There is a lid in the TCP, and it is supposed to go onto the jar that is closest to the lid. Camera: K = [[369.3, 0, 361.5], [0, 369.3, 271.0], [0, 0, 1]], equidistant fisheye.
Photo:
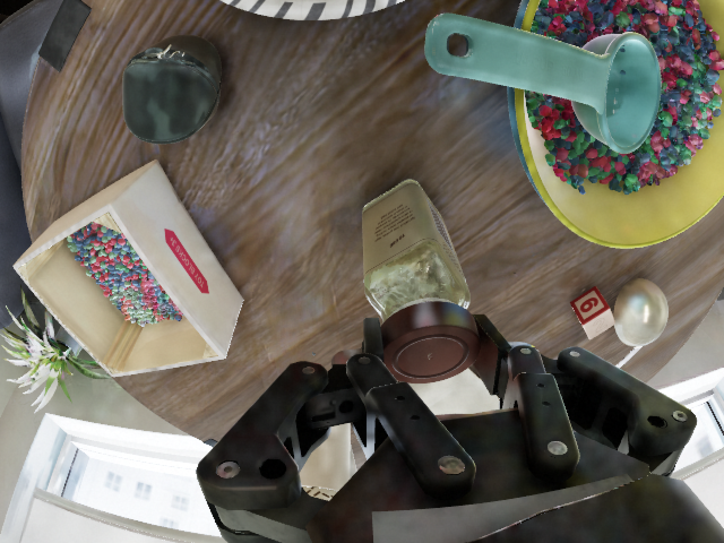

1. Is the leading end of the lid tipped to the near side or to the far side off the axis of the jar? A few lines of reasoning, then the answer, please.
Leading end at (426, 335)
10 mm back along its center line: (429, 353)
If it were straight, that would be at (429, 352)
The difference has a component of 1.2 px to the far side
At about 1.42 px/mm, that's 1.2 / 1.42 = 0.8 mm
Its back end leans asin(0.8 / 10) = 5° that way, so its leading end points to the near side
Answer: near side
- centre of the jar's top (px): (425, 329)
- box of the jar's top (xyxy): [383, 297, 467, 355]
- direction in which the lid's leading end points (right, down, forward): [-0.03, -0.68, 0.73]
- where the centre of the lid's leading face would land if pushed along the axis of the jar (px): (425, 328)
